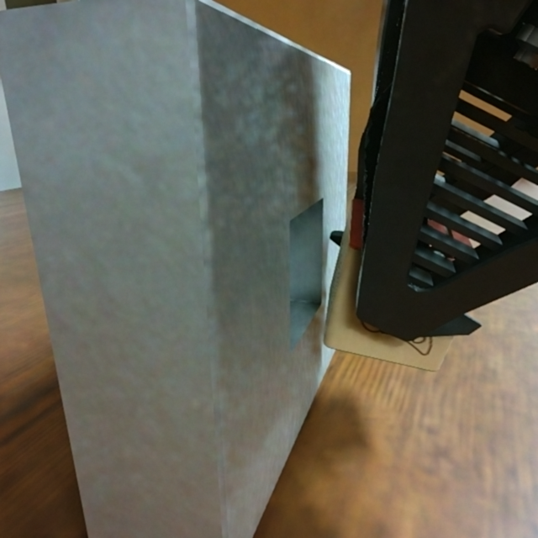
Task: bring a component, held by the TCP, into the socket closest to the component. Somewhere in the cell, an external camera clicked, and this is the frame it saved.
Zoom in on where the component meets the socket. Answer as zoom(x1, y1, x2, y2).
zoom(180, 110, 490, 420)
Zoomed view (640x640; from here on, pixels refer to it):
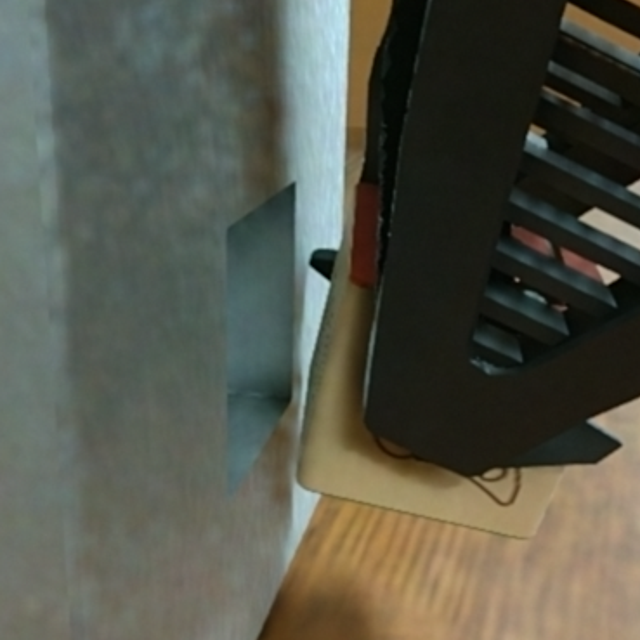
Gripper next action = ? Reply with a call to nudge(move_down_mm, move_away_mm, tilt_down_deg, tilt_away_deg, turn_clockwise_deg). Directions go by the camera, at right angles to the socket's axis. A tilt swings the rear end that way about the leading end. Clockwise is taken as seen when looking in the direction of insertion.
nudge(0.8, -6.6, -7, -14, 11)
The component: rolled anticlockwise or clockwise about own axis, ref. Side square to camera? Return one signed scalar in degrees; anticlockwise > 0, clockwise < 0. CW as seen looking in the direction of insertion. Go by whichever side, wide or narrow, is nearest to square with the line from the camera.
29.9
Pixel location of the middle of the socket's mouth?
[264, 328]
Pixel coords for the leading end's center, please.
[325, 327]
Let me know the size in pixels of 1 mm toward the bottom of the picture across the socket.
8.0
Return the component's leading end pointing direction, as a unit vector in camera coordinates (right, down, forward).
[-0.97, -0.21, 0.09]
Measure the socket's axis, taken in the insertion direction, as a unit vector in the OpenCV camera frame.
[-0.94, -0.09, 0.32]
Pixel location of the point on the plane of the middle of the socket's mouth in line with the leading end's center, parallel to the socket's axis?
[277, 323]
